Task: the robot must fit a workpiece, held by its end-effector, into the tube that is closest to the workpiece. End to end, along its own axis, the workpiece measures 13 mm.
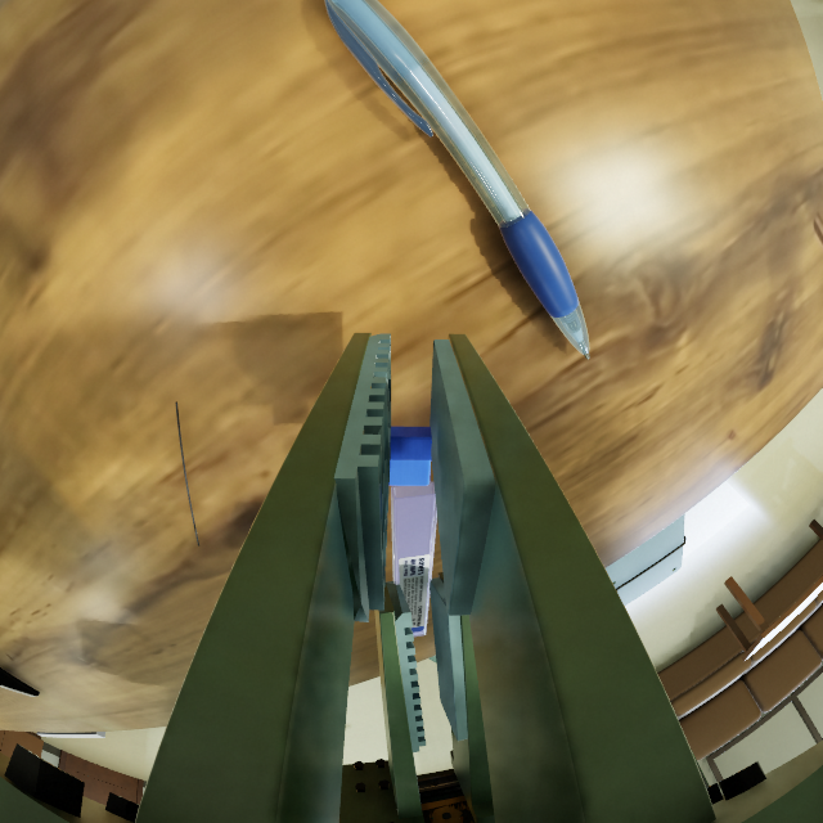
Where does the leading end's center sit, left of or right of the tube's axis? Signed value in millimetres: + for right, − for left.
-1.5
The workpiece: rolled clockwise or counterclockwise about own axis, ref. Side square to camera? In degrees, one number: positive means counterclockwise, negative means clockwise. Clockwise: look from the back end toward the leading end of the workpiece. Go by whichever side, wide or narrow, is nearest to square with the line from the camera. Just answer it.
1
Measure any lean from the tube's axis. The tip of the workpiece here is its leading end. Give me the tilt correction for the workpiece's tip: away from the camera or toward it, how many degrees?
Away from the camera, 4°
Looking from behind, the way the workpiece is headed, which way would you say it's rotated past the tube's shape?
Clockwise.
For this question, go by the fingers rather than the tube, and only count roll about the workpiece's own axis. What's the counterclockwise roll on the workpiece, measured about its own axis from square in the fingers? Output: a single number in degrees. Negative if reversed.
0
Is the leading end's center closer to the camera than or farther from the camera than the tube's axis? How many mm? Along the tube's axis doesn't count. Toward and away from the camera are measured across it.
1.7 mm closer
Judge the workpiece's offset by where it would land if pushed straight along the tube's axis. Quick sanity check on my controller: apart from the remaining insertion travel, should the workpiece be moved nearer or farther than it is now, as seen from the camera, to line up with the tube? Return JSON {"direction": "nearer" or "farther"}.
{"direction": "farther"}
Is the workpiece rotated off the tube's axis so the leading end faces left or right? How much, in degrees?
0 deg
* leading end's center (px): (408, 481)
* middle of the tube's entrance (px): (414, 490)
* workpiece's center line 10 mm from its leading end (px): (408, 442)
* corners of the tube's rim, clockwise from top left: (393, 487), (433, 482), (436, 493), (395, 498)
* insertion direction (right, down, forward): [-0.01, 0.85, 0.52]
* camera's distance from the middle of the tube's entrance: 9.3 cm
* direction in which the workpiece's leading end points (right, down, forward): [-0.02, 0.89, 0.46]
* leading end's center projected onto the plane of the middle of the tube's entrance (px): (407, 495)
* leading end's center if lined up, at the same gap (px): (415, 476)
